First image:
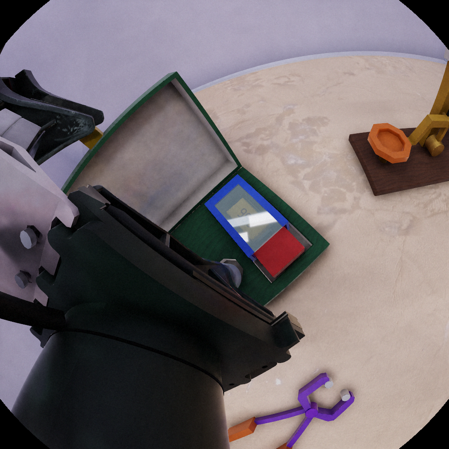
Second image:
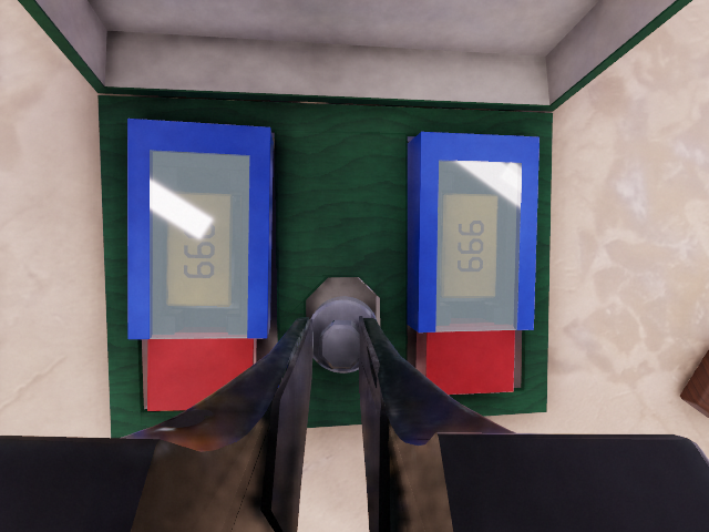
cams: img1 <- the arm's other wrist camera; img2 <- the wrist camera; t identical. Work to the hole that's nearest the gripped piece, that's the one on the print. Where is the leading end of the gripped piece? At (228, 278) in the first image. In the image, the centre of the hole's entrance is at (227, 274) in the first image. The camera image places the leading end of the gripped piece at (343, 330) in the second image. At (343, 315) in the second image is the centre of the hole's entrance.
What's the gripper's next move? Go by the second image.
Swing the gripped piece's back end 8 degrees right, pivoting on its leading end. Move the gripped piece 5.0 mm up in the image. Then slide it straight in.
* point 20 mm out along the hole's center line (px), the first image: (218, 271)
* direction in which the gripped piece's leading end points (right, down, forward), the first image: [0.47, 0.23, 0.85]
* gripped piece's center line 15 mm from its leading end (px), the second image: (342, 338)
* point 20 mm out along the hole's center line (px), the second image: (350, 324)
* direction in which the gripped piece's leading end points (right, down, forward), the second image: [0.00, -0.05, 1.00]
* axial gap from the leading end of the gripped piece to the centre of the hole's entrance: 4.3 mm
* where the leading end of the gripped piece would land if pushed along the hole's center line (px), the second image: (342, 327)
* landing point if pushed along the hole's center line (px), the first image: (230, 278)
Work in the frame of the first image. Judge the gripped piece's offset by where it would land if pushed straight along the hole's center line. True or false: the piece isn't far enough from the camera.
True
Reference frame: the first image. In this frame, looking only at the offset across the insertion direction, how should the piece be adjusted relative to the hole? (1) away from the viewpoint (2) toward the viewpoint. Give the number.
1
